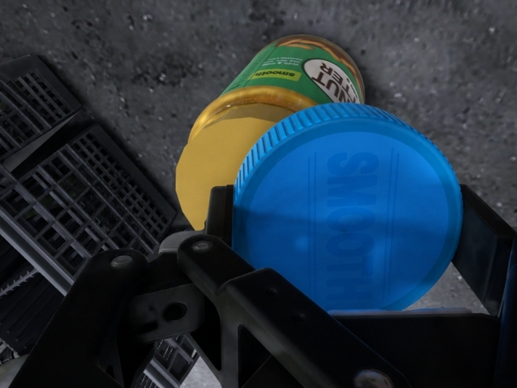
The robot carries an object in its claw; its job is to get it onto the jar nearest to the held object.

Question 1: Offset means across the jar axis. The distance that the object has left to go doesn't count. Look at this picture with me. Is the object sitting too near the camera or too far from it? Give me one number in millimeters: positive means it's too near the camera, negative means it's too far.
+17 mm
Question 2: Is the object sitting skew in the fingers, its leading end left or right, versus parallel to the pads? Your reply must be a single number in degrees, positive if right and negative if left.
0
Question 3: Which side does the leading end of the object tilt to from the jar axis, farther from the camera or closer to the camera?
farther
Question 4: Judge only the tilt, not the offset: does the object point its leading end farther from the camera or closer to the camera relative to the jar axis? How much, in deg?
14 degrees farther
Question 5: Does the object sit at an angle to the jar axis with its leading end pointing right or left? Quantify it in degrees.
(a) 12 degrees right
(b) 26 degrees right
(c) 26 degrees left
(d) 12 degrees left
d
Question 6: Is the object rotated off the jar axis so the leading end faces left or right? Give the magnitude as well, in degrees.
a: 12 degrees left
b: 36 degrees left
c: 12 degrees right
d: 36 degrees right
a
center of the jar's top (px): (254, 196)
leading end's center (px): (335, 205)
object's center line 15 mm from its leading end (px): (344, 223)
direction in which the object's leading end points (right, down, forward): [-0.03, -0.36, 0.93]
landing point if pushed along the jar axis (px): (339, 185)
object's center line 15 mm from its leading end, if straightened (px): (330, 230)
